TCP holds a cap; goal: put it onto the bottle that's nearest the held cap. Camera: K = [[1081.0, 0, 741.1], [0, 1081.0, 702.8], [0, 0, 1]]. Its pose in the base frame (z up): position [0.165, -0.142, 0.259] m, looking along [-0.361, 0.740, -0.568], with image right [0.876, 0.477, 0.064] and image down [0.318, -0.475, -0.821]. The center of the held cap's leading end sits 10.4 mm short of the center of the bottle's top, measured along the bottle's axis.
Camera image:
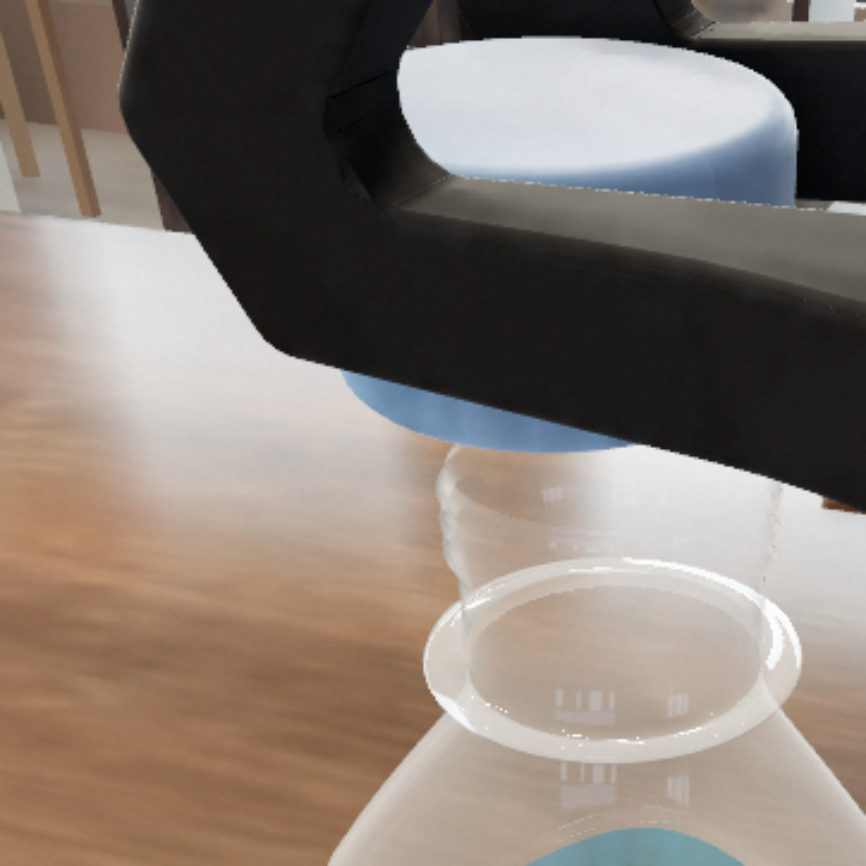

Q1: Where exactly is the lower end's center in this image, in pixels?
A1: (568, 343)
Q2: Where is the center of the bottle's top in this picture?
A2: (614, 467)
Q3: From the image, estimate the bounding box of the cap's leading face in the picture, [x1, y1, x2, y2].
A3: [339, 257, 787, 458]
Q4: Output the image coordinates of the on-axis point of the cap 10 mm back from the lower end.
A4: (554, 192)
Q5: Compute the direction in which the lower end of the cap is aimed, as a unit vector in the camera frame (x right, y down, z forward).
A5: [-0.02, 0.72, 0.69]
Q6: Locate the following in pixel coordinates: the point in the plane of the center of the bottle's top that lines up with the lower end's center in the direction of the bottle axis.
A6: (572, 482)
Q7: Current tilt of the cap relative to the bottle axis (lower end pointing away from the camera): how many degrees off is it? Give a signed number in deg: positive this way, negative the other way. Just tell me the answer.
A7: 9
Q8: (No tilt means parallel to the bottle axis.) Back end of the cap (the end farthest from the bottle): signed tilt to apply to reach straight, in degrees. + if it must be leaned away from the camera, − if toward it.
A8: 9°
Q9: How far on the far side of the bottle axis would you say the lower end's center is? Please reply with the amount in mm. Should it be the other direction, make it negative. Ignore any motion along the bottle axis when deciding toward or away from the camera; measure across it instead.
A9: -3.0
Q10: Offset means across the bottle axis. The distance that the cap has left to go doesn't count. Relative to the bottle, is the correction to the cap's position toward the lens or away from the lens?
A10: Away from the lens
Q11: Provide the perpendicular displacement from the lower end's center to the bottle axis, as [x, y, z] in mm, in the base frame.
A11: [0.9, 4.3, 0.0]
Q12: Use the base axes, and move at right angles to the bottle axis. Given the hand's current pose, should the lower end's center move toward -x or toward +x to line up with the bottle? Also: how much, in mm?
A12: 0.9 mm +x
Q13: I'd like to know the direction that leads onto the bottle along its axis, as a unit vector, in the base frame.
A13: [0.00, 0.00, -1.00]
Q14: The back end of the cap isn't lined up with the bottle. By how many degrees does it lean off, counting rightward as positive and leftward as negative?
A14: -3°
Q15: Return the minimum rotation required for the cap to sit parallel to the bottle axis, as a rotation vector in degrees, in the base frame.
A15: [-9, -2, 0]
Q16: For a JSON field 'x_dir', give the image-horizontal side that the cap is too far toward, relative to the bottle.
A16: left
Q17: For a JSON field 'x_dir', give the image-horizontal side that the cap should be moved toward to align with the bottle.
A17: right
